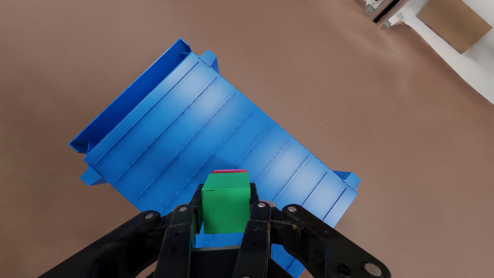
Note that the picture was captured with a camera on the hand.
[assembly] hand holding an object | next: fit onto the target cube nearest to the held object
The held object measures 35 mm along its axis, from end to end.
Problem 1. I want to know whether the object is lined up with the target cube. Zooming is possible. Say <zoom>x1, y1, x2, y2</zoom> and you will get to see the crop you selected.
<zoom>170, 120, 270, 220</zoom>
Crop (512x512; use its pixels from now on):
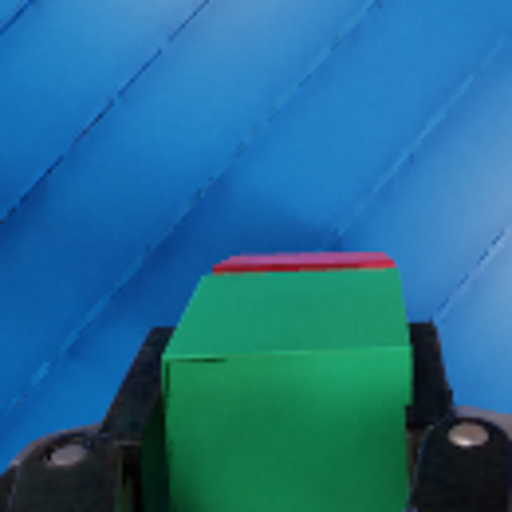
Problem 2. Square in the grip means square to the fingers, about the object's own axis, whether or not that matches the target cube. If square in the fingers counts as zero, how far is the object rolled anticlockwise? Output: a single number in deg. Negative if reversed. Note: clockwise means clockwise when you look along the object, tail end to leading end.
-1
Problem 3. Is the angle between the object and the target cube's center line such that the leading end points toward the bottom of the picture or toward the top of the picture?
up
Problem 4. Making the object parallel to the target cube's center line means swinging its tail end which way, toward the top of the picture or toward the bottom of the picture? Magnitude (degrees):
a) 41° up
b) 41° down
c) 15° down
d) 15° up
d
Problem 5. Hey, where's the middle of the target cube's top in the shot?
(305, 357)
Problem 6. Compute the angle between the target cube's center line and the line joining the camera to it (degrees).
9°
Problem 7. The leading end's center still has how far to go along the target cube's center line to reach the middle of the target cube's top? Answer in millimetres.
Can't tell exactly from nearly end-on: probably 5 to 23 mm. A side view would help.
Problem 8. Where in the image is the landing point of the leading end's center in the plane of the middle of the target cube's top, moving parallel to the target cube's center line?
(305, 356)
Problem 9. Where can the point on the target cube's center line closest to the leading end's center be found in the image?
(304, 363)
